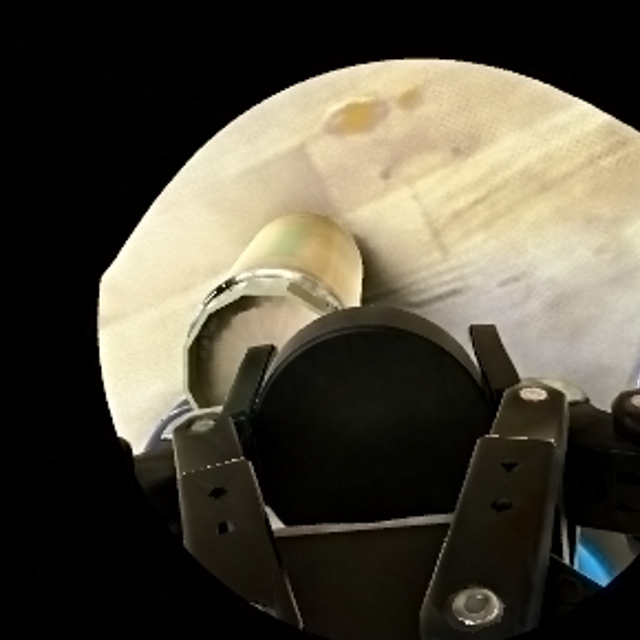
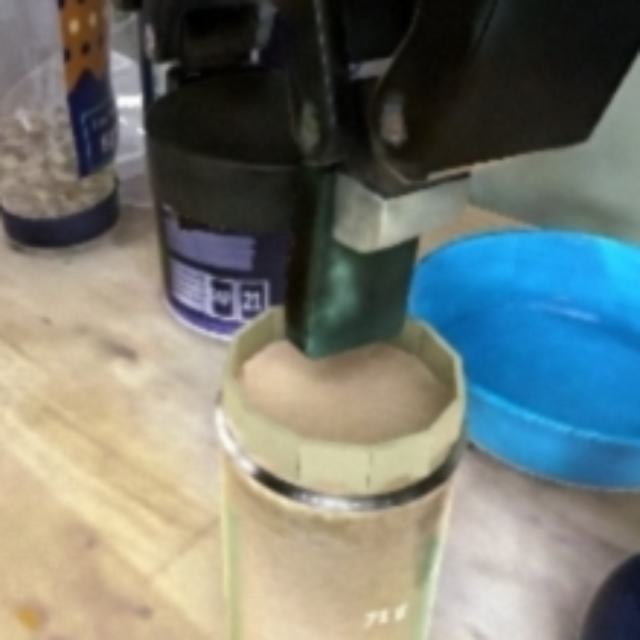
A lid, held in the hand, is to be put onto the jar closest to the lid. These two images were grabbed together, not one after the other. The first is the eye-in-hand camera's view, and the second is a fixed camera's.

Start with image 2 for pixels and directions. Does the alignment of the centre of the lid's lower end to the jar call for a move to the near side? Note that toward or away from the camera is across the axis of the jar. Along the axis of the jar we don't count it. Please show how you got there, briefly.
Image 2: leading end at (273, 174), jar at (341, 364)
Image 1: leading end at (373, 416), jar at (264, 371)
Let g be the gap along the axis, d the offset away from image 2's camera, and s the offset to the right in image 2
s ≈ -14.7 mm
In image 2 it looks 35.5 mm out along the axis: 0.77 g + 0.63 d + 0.04 s = 35.5
In image 1 it looks 25.8 mm across the axis (right is positive): 1.0 d - 0.09 s = 25.8
Solving: g = 26.8 mm, d = 24.5 mm
So: Yes
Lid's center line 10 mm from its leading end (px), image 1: (372, 440)
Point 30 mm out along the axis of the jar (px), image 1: (241, 429)
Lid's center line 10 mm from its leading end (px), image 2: (275, 126)
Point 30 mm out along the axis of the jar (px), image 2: (354, 222)
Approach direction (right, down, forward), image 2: [0.04, 0.85, 0.53]
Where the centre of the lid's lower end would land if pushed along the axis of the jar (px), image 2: (271, 286)
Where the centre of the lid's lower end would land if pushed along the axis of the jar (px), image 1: (375, 366)
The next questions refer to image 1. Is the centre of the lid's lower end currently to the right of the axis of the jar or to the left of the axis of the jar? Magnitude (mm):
Right, 27.5 mm
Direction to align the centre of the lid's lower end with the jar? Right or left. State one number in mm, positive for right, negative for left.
-27.5
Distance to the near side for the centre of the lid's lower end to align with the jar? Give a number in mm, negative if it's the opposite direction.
-8.0
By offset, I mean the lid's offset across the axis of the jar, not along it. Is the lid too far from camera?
No
